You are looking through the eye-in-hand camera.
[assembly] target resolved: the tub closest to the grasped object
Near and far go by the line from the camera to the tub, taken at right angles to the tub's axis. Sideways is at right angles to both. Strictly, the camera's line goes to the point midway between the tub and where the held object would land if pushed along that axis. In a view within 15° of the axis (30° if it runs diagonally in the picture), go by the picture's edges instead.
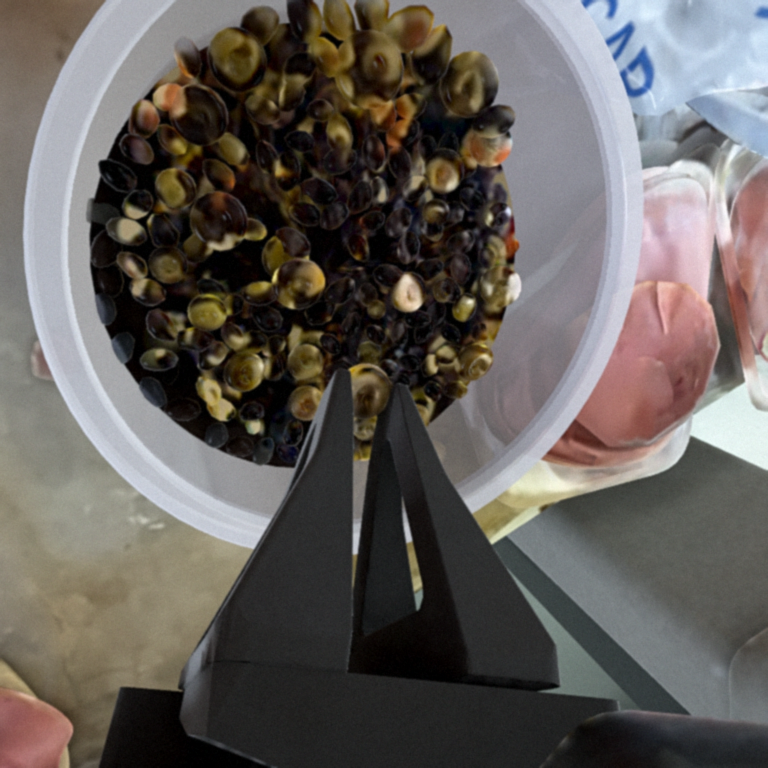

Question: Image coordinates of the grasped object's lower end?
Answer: [360, 387]
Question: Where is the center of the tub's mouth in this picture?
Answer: [394, 278]
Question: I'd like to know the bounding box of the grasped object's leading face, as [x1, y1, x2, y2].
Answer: [335, 362, 385, 411]
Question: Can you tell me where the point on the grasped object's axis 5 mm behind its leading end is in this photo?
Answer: [366, 393]
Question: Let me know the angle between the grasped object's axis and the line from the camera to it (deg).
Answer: 29 degrees
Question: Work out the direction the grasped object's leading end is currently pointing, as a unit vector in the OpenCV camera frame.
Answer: [-0.35, -0.36, 0.87]
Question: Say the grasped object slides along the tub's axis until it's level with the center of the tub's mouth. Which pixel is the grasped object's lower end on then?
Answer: [336, 364]
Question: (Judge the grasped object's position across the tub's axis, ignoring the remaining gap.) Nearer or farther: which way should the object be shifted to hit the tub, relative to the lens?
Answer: Farther
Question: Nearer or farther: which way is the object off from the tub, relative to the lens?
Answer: Nearer
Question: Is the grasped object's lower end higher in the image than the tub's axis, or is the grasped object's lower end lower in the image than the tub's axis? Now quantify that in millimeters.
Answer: lower, 32 mm
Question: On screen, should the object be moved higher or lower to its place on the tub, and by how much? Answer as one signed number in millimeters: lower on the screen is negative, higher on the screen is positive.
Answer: +32 mm
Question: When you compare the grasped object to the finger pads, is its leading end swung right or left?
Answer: left
